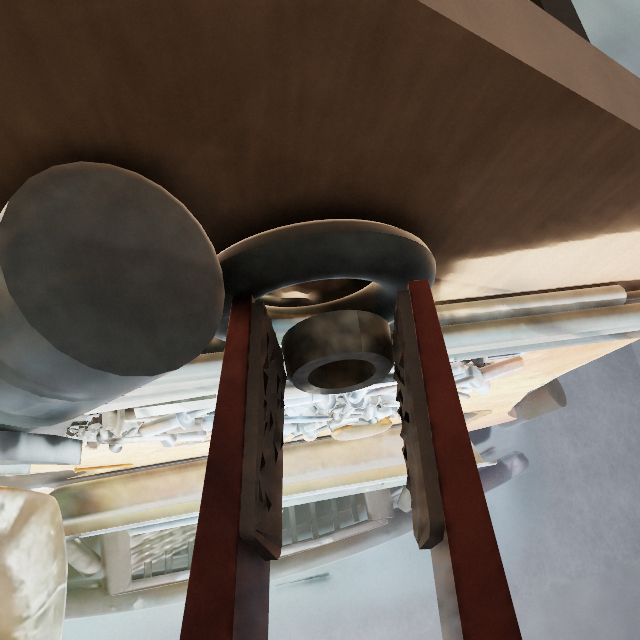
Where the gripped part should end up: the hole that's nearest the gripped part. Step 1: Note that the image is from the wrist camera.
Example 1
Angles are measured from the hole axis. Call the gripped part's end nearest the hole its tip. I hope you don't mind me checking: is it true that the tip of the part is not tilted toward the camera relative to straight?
Yes
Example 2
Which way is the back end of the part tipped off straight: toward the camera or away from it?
The back end is tipped toward the camera.
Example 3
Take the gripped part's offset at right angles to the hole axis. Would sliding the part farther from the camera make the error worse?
Yes
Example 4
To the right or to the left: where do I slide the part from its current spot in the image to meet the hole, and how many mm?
To the left, 3.0 mm
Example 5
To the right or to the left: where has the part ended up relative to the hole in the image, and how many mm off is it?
To the right, 3.0 mm
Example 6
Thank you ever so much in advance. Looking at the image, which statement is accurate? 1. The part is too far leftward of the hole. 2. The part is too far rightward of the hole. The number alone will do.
2
